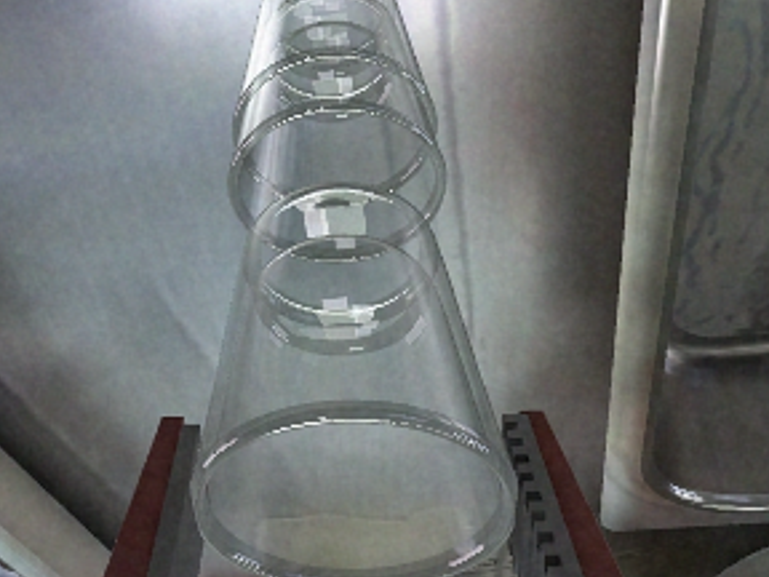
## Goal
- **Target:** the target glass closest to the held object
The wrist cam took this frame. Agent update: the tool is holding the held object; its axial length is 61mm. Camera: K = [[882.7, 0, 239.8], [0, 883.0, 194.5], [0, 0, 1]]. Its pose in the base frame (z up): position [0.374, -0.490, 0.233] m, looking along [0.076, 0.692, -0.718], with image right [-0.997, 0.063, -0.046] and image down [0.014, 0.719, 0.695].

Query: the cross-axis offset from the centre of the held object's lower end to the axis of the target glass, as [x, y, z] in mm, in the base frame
[-0.4, 7.9, 0.0]
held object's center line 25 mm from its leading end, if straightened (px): (343, 350)
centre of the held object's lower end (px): (338, 252)
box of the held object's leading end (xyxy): [244, 178, 435, 317]
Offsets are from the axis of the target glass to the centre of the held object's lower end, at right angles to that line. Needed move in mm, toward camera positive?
-8 mm
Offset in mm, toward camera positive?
8 mm
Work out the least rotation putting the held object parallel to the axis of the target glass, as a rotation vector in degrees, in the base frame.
[-5, 0, 0]
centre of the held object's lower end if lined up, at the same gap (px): (340, 277)
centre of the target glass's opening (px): (336, 192)
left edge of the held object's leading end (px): (244, 256)
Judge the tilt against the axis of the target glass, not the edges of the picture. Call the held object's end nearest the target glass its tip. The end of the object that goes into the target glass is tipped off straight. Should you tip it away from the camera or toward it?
toward
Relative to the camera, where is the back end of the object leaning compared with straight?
Toward the camera
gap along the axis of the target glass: 27 mm
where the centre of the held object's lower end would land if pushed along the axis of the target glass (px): (334, 167)
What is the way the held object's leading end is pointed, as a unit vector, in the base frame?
[0.00, 0.08, -1.00]
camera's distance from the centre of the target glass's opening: 21.1 cm
